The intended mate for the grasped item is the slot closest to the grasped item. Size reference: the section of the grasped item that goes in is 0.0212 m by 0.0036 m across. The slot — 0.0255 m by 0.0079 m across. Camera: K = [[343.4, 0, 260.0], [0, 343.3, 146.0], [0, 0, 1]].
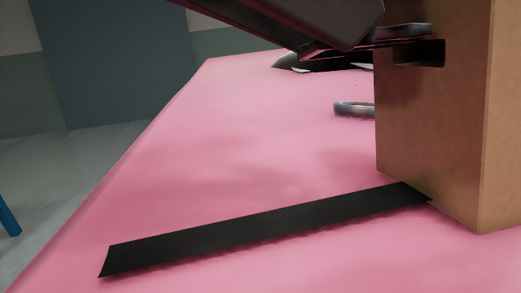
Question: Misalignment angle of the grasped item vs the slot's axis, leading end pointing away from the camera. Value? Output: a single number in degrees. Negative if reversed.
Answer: -2.2

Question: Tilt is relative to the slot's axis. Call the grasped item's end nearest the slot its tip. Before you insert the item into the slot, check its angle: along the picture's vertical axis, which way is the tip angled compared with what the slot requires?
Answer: Down

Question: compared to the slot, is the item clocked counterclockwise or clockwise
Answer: counterclockwise

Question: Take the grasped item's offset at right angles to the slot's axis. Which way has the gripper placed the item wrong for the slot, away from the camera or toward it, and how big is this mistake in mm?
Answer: Toward the camera, 2.4 mm.

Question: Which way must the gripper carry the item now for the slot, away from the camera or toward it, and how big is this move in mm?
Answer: Away from the camera, 2.4 mm.

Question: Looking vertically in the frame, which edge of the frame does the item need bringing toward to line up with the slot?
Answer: The bottom edge

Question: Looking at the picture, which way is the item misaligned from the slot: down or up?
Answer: Up
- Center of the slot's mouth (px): (415, 53)
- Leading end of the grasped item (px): (419, 35)
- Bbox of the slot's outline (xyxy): [392, 38, 445, 67]
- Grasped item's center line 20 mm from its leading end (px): (357, 40)
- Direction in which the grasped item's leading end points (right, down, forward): [0.98, -0.13, 0.14]

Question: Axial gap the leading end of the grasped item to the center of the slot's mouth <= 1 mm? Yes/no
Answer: Yes
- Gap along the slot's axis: 0.2 mm
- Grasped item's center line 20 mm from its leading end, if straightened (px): (358, 43)
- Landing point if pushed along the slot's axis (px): (420, 35)
